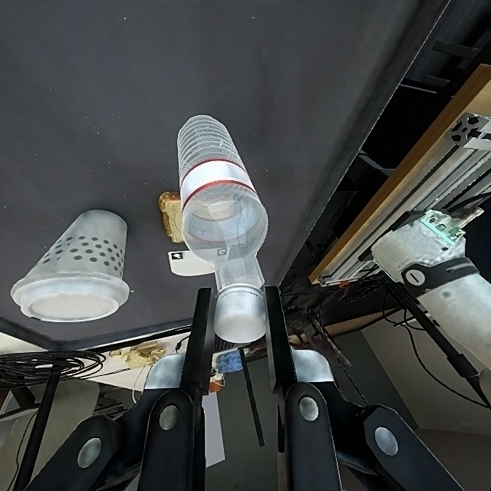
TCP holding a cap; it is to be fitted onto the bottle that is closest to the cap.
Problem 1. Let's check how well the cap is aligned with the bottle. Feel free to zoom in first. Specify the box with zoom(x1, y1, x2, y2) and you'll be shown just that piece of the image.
zoom(190, 260, 290, 360)
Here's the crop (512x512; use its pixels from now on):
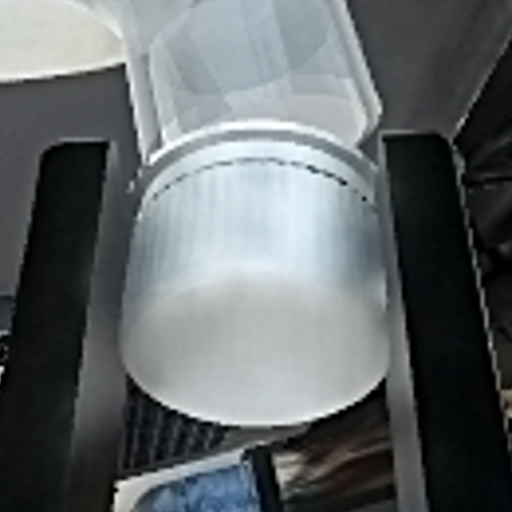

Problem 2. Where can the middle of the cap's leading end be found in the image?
(259, 209)

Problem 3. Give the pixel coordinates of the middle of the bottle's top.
(270, 148)

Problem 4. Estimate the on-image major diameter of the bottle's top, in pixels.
205 px

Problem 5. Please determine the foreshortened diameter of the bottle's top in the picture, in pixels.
87 px

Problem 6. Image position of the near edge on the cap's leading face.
(244, 116)

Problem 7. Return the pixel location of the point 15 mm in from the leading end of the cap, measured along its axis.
(257, 343)

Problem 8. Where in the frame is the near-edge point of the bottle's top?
(259, 101)

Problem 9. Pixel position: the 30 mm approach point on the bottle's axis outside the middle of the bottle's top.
(353, 448)

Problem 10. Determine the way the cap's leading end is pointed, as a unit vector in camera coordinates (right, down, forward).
[-0.01, -0.57, 0.82]

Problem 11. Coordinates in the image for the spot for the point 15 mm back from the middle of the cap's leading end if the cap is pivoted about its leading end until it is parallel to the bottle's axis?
(298, 358)

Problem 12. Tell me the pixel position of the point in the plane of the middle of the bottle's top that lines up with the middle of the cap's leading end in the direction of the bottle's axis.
(245, 153)

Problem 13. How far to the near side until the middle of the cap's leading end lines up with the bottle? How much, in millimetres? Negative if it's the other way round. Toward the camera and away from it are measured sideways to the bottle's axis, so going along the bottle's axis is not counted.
-0.5

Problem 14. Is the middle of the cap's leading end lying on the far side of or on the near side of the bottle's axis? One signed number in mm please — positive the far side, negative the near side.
-0.5

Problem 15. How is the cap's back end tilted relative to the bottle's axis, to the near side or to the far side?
Near side

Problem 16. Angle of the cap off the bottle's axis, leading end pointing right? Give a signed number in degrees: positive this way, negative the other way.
+12

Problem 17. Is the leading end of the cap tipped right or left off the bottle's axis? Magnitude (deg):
Right, 12°

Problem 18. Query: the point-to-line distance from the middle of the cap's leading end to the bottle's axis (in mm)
2.8 mm
